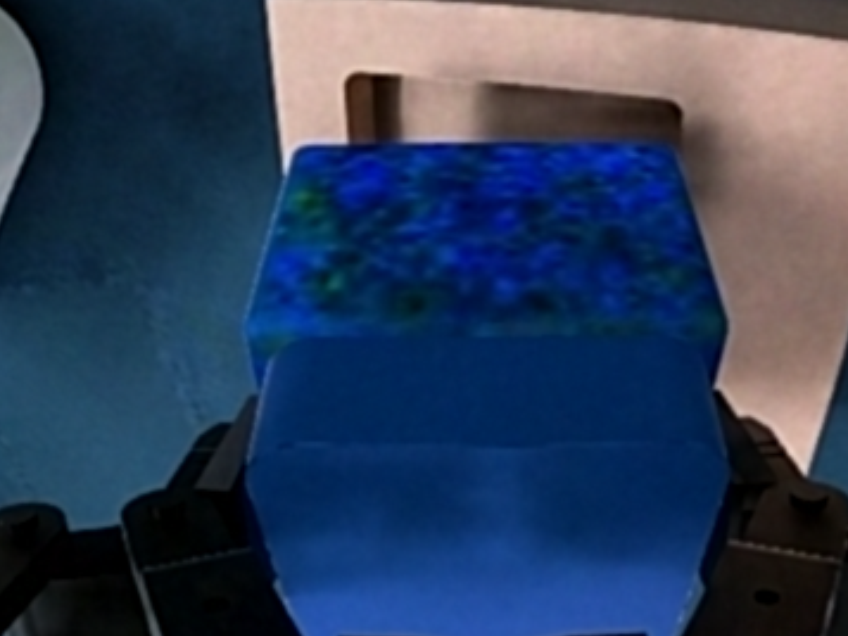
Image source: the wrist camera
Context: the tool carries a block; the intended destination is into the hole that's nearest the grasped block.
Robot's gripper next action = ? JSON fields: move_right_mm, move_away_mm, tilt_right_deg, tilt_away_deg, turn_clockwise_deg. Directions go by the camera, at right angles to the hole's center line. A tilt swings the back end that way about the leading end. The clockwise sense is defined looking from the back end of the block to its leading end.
{"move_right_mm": -0.1, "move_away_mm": -0.3, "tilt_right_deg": -15, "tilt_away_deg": -2, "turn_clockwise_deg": -1}

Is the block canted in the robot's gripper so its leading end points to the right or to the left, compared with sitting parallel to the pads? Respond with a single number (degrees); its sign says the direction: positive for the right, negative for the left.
0

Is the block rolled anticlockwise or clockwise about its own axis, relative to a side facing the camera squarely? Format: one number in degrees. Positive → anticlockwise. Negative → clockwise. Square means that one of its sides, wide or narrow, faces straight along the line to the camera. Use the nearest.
-1

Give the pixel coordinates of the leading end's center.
x=484, y=290

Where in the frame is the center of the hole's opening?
x=506, y=234

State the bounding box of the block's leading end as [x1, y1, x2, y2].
[288, 142, 679, 406]

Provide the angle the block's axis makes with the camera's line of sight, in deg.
41

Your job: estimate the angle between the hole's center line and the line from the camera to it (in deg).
33

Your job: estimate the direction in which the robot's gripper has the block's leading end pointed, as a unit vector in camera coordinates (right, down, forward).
[-0.01, -0.63, 0.77]

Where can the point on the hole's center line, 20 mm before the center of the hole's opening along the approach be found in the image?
x=484, y=289

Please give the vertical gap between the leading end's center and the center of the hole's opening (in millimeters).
20

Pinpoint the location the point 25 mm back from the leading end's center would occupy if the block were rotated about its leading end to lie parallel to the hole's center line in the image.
x=450, y=375

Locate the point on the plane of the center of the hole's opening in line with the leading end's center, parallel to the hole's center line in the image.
x=506, y=235
